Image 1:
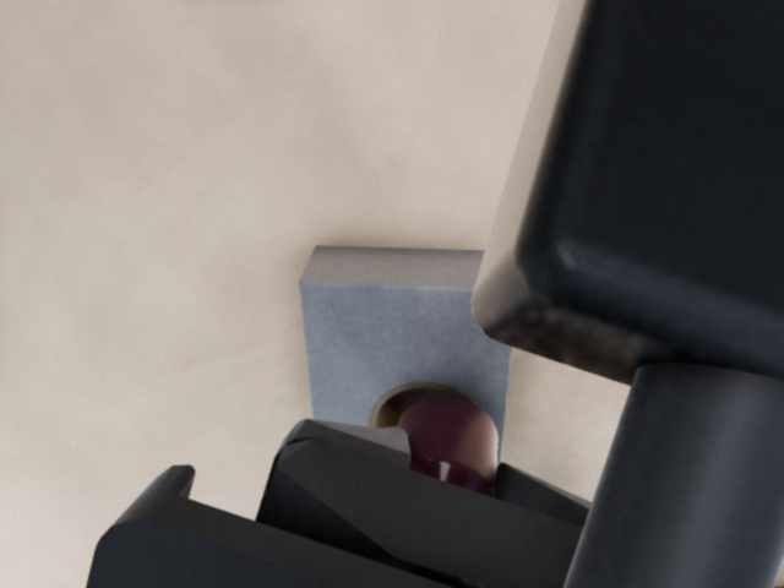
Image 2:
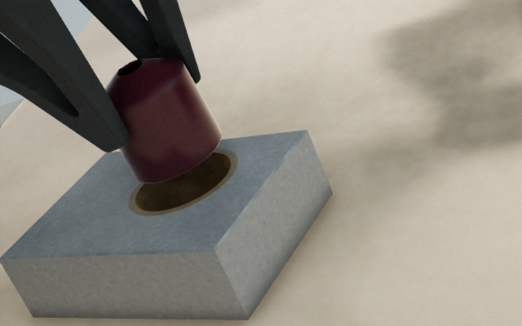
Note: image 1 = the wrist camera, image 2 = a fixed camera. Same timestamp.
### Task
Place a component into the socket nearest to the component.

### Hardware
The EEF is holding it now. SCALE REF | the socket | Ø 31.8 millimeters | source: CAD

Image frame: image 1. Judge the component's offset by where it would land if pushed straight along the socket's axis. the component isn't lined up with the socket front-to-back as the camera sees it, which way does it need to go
back, away from the camera
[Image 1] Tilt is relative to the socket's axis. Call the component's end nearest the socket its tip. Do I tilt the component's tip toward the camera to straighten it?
Yes.
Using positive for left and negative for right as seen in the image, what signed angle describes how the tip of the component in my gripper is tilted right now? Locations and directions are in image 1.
-4°
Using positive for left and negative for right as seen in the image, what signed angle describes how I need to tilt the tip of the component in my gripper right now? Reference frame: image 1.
4°
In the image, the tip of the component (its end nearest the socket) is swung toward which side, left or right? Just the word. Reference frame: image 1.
right
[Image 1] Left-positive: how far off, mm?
-7 mm
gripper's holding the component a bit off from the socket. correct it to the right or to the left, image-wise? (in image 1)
to the left
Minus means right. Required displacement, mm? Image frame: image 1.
7 mm
